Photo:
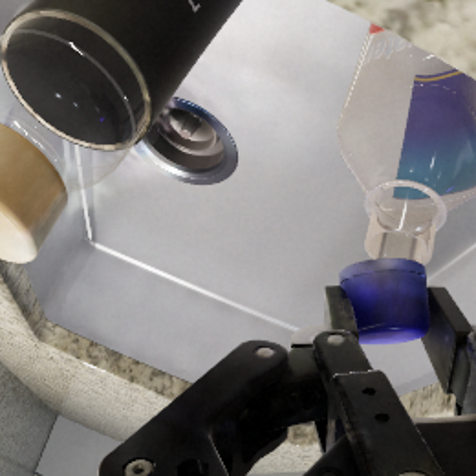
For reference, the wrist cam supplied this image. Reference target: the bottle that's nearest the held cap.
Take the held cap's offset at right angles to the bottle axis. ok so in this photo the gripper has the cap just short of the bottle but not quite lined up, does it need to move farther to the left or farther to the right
farther to the right

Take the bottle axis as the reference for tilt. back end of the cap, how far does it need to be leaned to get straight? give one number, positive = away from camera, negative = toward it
-14°

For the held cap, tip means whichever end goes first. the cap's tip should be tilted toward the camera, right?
no

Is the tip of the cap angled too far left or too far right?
Too far left

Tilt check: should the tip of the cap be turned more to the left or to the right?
right

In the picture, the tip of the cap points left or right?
left
